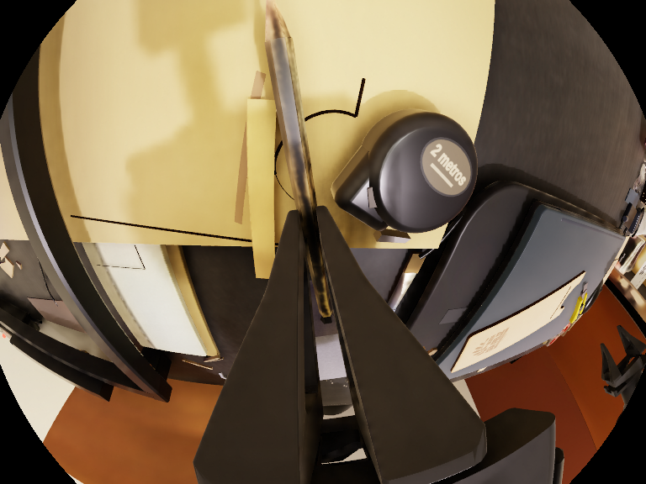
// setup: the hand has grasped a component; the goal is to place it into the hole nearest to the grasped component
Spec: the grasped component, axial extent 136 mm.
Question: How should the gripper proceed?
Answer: Tilt the component's back end 7° away from the camera, pivoting on its leading end. Shift the component 1.6 mm towards the camera. Then slide it straight in.
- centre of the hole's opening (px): [327, 318]
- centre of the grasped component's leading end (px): [326, 312]
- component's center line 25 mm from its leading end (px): [320, 284]
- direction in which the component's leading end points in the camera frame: [0.11, 0.74, 0.67]
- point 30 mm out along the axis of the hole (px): [319, 279]
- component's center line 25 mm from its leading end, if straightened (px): [319, 279]
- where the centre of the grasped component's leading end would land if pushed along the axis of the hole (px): [326, 316]
